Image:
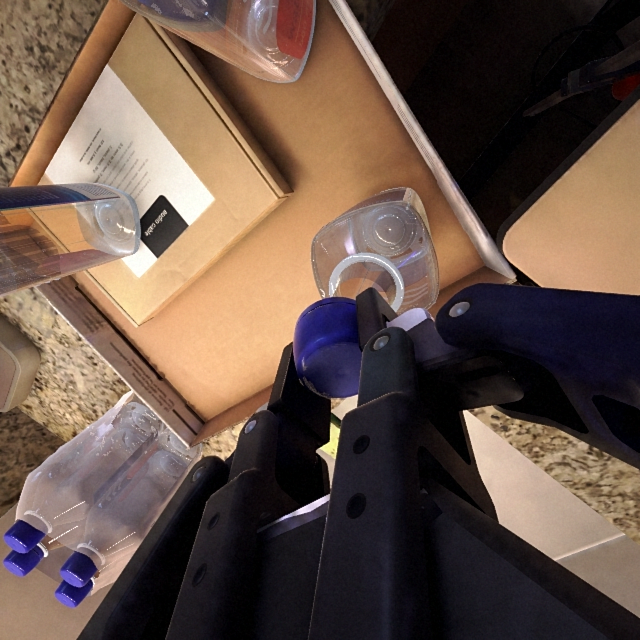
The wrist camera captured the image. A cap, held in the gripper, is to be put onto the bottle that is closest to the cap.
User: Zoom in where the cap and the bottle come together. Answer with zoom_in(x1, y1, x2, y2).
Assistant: zoom_in(260, 240, 430, 410)
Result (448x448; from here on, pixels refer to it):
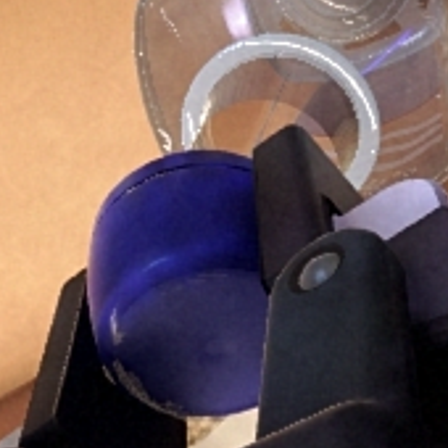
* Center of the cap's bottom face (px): (197, 235)
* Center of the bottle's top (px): (261, 173)
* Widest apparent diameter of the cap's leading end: 212 px
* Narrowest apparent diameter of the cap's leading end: 166 px
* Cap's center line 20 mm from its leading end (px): (213, 337)
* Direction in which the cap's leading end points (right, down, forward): [-0.06, -0.59, 0.80]
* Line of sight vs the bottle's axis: 23.6 degrees
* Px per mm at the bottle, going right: 6.7
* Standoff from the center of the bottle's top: 13.5 mm
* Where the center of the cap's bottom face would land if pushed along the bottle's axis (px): (216, 197)
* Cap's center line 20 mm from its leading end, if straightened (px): (162, 308)
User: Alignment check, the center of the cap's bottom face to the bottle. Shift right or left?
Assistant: Right
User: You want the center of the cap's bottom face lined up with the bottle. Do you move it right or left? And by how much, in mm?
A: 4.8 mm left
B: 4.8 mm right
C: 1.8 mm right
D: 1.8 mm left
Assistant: B
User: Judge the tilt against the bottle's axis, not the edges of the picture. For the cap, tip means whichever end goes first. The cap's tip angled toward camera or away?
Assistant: toward
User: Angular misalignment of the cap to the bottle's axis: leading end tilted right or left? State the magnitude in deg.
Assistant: Left, 20.7 degrees
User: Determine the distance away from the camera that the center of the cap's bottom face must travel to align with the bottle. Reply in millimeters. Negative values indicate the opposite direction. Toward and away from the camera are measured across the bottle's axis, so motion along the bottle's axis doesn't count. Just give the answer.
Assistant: -6.6
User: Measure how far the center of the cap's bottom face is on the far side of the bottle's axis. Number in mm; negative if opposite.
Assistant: 6.6
